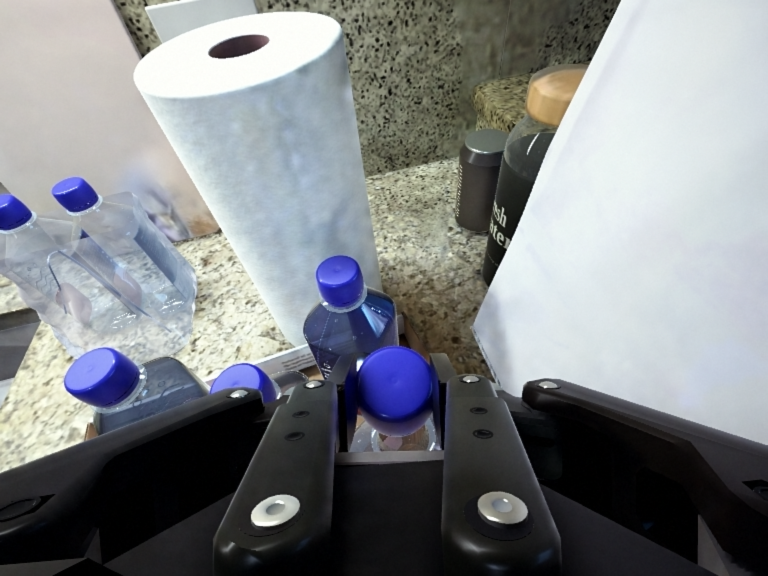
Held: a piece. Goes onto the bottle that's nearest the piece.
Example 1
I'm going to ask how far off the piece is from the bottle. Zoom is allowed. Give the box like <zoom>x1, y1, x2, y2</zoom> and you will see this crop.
<zoom>350, 350, 480, 480</zoom>
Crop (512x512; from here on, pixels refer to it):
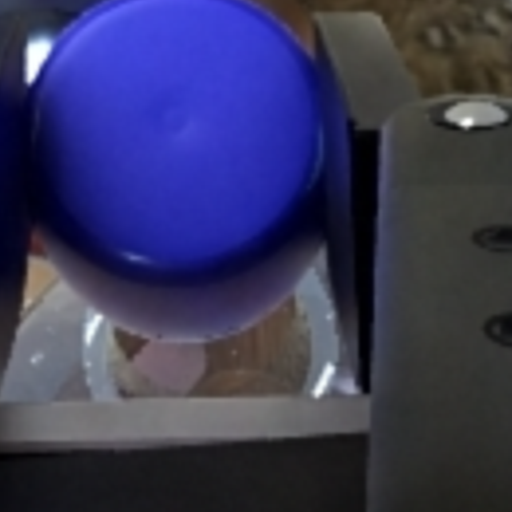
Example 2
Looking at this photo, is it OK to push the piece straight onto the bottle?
No. Swing the piece's top 3.8° to the far side, pivoting on its bottom. Then slide it straight on.
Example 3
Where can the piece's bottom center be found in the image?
[183, 197]
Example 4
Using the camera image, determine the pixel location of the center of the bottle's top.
[200, 293]
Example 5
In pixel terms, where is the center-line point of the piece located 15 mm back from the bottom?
[177, 145]
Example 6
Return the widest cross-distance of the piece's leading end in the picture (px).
282
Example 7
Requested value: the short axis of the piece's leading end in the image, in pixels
280
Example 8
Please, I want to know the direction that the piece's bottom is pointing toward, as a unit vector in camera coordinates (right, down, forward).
[0.06, 0.58, 0.81]
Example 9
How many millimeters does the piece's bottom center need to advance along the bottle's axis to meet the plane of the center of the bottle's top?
30.0 mm
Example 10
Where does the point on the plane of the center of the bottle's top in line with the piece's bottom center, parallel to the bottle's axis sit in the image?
[199, 293]
